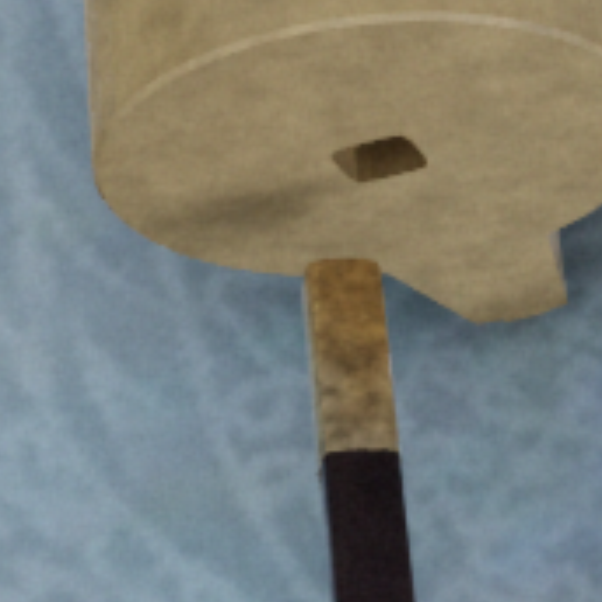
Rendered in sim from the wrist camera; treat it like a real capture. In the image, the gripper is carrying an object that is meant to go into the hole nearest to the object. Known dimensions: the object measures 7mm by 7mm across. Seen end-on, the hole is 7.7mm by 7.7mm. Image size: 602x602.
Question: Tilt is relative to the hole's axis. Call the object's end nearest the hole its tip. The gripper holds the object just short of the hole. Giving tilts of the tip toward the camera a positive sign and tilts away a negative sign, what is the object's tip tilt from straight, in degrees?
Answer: -15°
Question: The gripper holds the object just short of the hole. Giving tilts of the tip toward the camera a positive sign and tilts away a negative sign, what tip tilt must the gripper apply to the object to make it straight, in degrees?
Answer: +15°
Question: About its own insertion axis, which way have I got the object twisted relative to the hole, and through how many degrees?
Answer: Clockwise, through 26 degrees.
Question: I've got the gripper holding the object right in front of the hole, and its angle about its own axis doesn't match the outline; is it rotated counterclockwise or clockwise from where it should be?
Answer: It's rotated 26° clockwise from where it should be.
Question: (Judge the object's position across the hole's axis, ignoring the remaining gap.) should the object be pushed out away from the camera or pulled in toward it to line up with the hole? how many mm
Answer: pulled in toward the camera, 3.1 mm
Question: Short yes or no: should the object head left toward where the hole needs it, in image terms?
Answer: No
